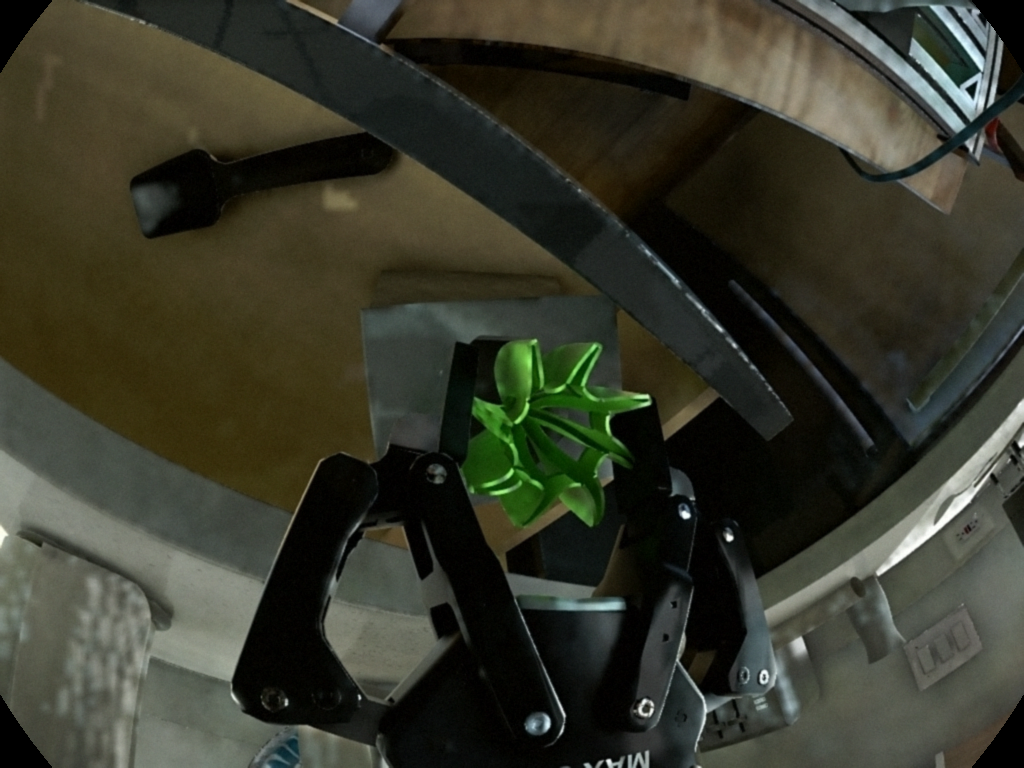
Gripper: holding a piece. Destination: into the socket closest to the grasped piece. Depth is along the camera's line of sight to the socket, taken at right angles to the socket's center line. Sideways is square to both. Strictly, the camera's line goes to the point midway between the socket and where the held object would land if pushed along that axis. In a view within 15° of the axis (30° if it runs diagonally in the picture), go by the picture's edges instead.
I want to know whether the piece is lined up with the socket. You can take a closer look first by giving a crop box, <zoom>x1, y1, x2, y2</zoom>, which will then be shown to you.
<zoom>390, 260, 640, 510</zoom>
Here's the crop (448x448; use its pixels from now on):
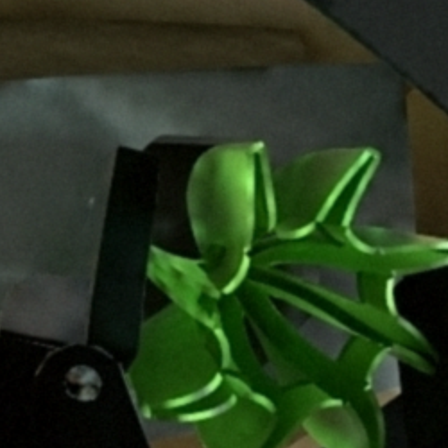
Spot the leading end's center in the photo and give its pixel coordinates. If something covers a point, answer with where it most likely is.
(222, 270)
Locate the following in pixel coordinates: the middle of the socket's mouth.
(206, 261)
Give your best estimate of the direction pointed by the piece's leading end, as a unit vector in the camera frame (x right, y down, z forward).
[-0.30, -0.12, 0.95]
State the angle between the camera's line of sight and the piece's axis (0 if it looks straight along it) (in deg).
20.5
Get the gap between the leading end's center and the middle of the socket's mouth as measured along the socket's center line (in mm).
5
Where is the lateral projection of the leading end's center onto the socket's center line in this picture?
(213, 264)
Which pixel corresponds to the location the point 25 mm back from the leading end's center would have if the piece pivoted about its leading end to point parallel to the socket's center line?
(264, 286)
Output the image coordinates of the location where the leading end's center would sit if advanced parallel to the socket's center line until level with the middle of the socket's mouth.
(215, 267)
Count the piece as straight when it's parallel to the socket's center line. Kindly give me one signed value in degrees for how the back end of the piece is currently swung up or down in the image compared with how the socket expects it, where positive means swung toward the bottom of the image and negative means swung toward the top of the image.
+3.6°
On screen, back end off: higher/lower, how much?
Lower, 3.6°
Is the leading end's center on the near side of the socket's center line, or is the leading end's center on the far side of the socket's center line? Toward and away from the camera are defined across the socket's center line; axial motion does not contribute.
far side
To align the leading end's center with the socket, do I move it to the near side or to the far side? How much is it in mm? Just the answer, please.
2 mm to the near side
